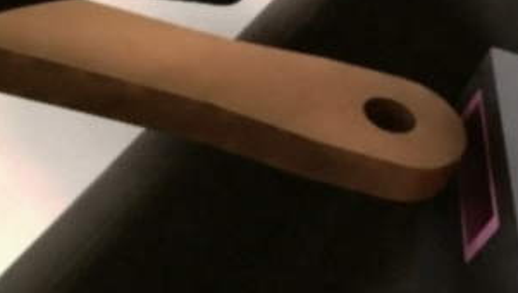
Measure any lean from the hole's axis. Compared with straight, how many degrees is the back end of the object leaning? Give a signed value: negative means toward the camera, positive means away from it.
+4°
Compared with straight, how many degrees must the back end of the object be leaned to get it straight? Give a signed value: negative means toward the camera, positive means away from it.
-4°
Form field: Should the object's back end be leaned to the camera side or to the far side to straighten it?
The back end should be leaned 4° to the camera side.
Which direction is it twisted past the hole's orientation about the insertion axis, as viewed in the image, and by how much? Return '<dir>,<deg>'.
counterclockwise,8
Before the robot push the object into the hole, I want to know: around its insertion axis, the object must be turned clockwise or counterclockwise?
Clockwise
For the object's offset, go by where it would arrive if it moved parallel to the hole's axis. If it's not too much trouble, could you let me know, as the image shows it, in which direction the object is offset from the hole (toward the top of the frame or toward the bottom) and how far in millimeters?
Toward the top of the frame, 2.6 mm
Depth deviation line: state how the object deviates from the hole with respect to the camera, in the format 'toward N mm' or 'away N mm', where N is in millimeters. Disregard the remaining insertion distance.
away 4.4 mm
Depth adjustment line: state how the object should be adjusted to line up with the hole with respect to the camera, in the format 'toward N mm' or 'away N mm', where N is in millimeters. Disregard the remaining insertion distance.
toward 4.4 mm
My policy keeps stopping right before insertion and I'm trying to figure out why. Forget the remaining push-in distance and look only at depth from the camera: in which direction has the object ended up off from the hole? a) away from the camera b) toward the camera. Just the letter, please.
a
